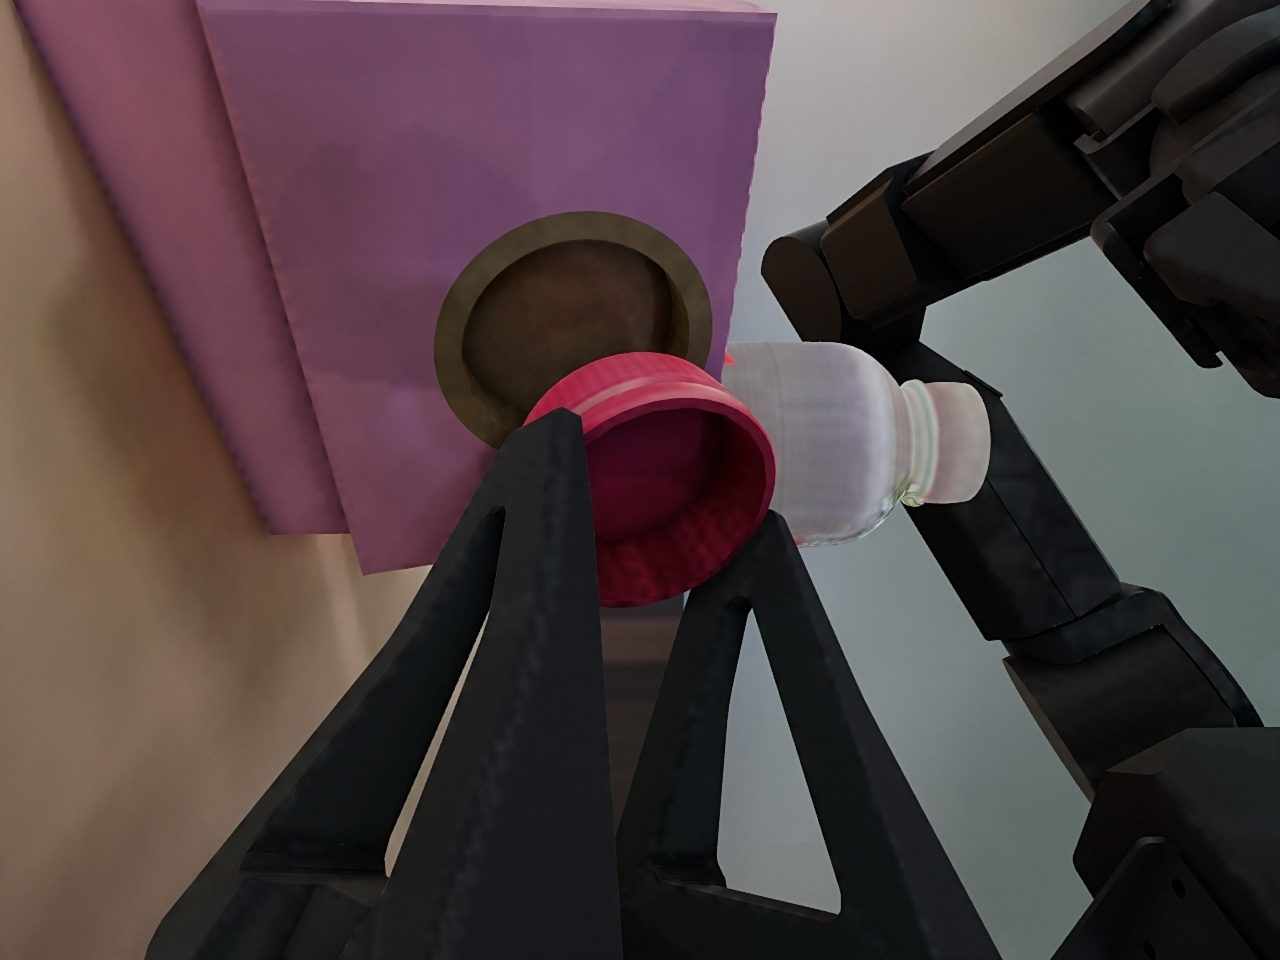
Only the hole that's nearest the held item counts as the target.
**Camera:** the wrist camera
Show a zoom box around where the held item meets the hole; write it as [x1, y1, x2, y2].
[350, 170, 810, 630]
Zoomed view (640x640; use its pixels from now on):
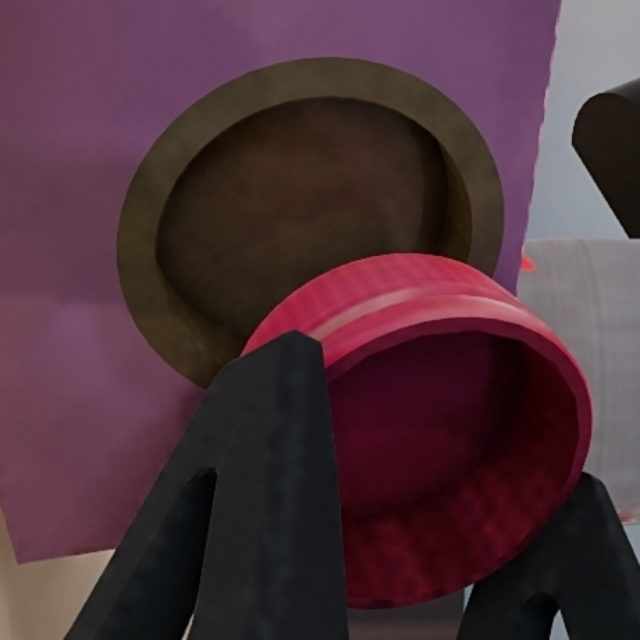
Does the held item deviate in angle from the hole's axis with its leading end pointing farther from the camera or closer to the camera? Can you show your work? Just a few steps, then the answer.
Leading end at (378, 391)
10 mm back along its center line: (405, 437)
If it were straight, that would be at (400, 442)
The difference has a component of 2.2 px closer to the camera
At about 6.09 px/mm, that's 2.2 / 6.09 = 0.4 mm
Its back end leans asin(0.4 / 10) = 2° that way, so its leading end points farther from the camera
Answer: Farther
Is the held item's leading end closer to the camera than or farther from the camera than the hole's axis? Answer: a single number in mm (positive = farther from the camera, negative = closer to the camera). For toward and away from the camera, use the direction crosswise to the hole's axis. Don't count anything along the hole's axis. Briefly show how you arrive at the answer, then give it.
Leading end at (378, 391), hole at (319, 254)
Gap along the axis ≈ 18.0 mm
Pushed straight in, it lands at (345, 313)
Its miss has a component of 64.2 px farther from the camera
Scale that way ≈ 6.2 px/mm
Offset = 64.2 / 6.2 = 10.4 mm
Answer: 10.4
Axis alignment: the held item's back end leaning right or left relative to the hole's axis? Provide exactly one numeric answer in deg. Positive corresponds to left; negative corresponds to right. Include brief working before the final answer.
Leading end at (378, 391)
10 mm back along its center line: (405, 437)
If it were straight, that would be at (400, 442)
The difference has a component of 6.6 px right
At about 8.46 px/mm, that's 6.6 / 8.46 = 0.8 mm
Its back end leans asin(0.8 / 10) = 5° that way, so its leading end points left
Answer: -5
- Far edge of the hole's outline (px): (368, 369)
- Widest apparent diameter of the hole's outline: 324 px
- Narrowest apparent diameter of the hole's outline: 279 px
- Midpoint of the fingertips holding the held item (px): (427, 424)
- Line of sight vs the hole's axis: 32°
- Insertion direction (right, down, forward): [-0.27, -0.63, 0.73]
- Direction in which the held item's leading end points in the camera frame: [-0.33, -0.58, 0.75]
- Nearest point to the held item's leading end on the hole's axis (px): (351, 330)
